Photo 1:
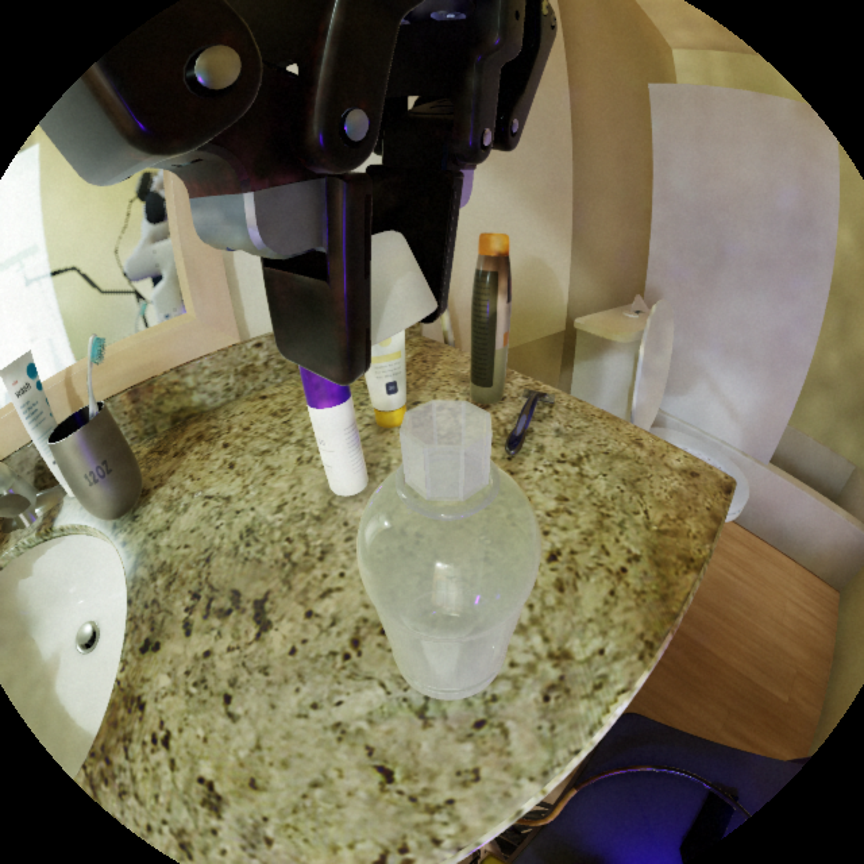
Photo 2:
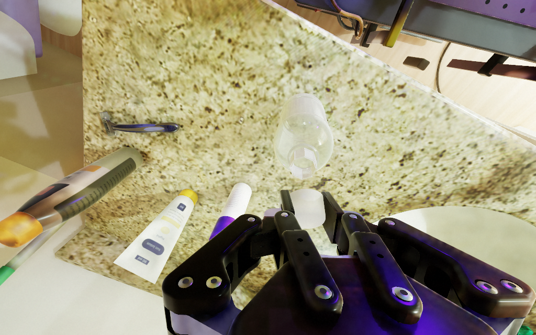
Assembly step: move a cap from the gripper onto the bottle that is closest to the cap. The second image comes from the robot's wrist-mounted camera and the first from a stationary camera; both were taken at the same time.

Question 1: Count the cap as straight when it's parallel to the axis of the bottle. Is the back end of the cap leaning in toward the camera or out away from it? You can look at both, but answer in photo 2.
away

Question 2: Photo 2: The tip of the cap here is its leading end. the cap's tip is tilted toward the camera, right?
yes

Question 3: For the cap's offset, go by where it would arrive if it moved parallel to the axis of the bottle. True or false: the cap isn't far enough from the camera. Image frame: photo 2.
False

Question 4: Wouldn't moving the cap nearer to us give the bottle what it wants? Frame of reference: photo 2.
Yes

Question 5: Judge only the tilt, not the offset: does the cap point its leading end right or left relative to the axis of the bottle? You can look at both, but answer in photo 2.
Left

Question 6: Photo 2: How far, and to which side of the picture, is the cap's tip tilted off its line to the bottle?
3° to the left
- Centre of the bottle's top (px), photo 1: (446, 421)
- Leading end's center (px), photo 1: (380, 331)
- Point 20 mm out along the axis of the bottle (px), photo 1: (443, 340)
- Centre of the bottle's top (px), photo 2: (303, 168)
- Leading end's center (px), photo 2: (304, 198)
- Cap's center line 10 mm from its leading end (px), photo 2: (305, 210)
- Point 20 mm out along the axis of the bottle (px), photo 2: (303, 181)
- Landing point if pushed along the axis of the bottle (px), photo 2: (304, 183)
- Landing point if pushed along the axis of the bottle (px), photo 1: (390, 413)
